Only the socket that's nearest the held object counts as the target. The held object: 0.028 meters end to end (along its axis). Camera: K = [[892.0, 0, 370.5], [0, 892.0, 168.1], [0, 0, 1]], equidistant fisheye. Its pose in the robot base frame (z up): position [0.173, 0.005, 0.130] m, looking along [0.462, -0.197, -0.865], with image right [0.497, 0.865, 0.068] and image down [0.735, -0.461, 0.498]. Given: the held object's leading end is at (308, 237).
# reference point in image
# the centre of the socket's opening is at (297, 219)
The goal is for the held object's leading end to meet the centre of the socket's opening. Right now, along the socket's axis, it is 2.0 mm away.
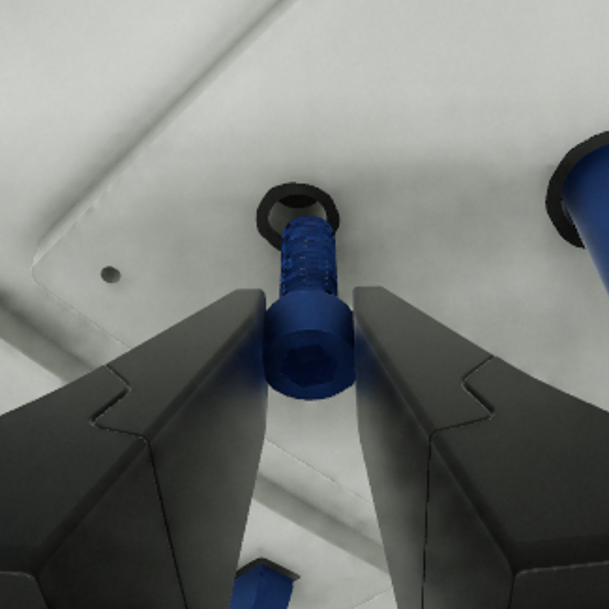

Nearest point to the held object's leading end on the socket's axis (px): (297, 226)
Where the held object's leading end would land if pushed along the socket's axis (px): (308, 230)

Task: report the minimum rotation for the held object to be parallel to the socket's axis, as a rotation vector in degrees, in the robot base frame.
[-1, -1, 0]
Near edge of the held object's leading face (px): (308, 215)

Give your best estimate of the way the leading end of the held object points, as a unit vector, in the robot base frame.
[-0.02, 0.02, -1.00]

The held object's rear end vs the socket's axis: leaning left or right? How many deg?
0°

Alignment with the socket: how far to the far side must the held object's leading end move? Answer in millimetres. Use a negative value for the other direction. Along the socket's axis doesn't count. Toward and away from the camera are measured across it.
-2.0

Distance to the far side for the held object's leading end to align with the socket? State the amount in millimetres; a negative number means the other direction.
-2.0
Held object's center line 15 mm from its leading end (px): (308, 300)

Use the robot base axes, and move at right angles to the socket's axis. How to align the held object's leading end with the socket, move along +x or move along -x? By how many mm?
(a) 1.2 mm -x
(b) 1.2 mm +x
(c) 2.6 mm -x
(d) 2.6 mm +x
c

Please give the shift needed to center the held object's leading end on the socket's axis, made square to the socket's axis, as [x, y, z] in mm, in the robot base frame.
[-2.6, -0.3, 0.0]
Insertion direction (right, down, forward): [-0.07, -0.50, 0.86]
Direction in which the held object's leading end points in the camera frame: [-0.06, -0.52, 0.85]
